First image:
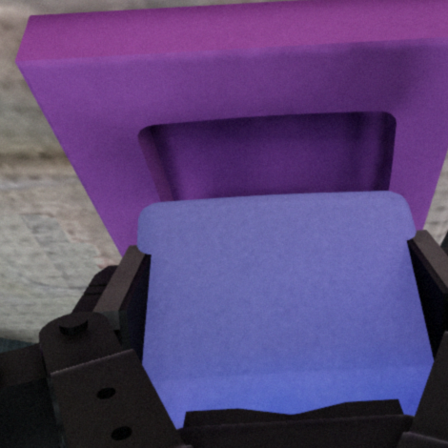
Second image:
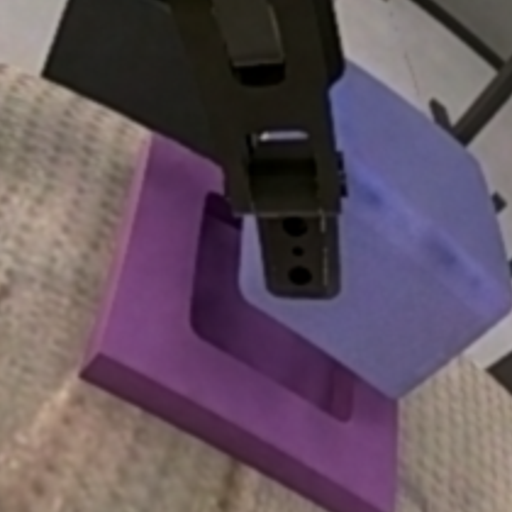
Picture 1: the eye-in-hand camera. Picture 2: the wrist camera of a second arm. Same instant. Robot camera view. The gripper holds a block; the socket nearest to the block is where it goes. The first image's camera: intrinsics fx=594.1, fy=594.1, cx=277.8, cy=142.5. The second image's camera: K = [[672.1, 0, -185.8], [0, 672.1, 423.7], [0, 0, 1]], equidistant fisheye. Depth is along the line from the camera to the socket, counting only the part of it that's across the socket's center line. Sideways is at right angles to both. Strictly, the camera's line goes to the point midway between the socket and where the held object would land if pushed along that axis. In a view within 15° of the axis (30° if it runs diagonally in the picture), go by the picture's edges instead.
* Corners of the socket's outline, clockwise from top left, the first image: (131, 123), (404, 108), (379, 238), (178, 249)
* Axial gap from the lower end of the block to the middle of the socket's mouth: 20 mm
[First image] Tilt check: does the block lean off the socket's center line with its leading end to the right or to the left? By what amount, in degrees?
Left, 1°
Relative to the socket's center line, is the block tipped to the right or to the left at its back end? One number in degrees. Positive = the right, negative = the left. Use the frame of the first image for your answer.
1
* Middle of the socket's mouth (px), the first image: (274, 189)
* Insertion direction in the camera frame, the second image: [-0.04, 0.38, 0.92]
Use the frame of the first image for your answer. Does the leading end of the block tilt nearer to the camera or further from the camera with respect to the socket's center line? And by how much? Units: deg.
0°
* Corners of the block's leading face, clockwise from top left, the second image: (247, 160), (391, 258), (396, 407), (232, 296)
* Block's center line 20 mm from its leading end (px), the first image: (280, 317)
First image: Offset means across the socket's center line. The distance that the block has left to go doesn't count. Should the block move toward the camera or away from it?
toward
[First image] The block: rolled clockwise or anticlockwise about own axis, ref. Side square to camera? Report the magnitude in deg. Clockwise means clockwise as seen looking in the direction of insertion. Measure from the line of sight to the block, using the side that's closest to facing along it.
Clockwise, 1°
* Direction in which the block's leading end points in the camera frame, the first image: [-0.05, -0.79, 0.61]
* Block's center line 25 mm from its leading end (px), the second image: (369, 229)
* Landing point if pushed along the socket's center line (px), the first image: (274, 198)
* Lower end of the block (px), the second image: (324, 274)
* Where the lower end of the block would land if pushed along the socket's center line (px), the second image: (292, 304)
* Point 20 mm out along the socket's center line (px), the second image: (314, 265)
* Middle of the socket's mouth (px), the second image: (281, 297)
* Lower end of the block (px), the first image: (276, 253)
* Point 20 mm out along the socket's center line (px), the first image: (276, 246)
